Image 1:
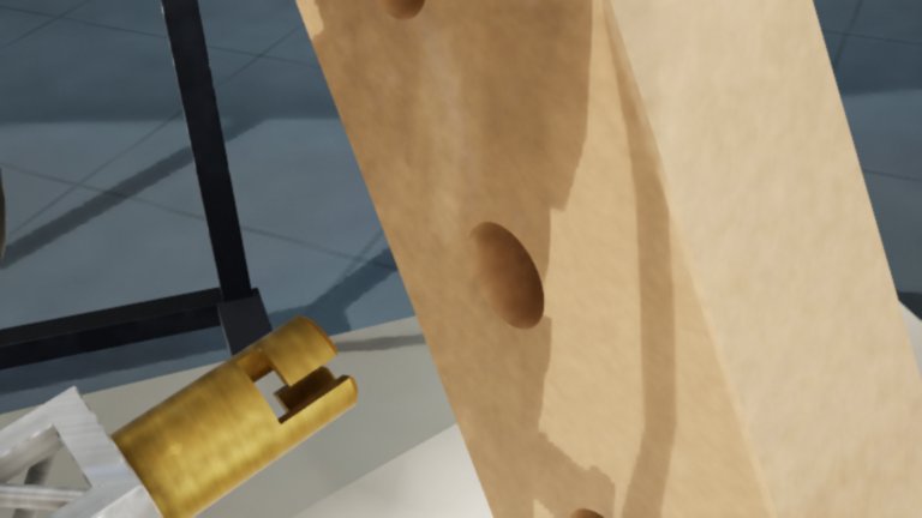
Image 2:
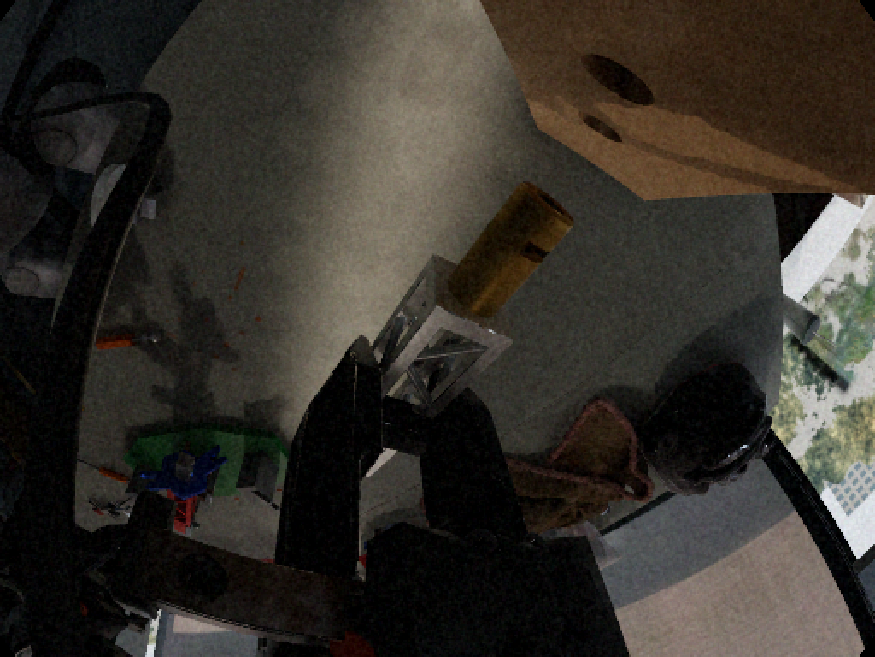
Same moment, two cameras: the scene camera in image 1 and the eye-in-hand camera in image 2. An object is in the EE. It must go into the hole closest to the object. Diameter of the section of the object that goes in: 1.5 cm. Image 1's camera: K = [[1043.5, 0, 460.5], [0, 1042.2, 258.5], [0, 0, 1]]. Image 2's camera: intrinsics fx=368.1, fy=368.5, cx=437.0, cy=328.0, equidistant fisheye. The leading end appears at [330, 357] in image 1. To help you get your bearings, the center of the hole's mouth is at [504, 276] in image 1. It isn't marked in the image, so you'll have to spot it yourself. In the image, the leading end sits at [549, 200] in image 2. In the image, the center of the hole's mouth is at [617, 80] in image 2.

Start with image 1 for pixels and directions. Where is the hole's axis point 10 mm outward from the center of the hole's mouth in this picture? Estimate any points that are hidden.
[455, 301]
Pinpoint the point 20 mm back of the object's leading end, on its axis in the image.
[206, 439]
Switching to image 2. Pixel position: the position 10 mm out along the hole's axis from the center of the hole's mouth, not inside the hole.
[596, 113]
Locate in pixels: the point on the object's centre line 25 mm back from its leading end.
[484, 280]
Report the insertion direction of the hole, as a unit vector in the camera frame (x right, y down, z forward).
[0.48, -0.76, -0.45]
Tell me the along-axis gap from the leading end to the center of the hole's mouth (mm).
33 mm
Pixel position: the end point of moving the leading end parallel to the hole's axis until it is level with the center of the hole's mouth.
[625, 82]
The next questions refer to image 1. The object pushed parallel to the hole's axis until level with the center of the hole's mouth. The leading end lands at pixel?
[507, 265]
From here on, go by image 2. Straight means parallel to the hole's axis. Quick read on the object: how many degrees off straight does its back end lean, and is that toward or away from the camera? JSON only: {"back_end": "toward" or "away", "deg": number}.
{"back_end": "away", "deg": 8}
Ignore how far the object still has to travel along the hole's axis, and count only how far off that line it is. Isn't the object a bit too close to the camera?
Yes
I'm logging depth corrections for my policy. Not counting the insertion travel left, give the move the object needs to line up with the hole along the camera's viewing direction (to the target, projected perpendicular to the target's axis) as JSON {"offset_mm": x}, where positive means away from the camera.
{"offset_mm": 2}
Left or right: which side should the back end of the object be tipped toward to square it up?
Right
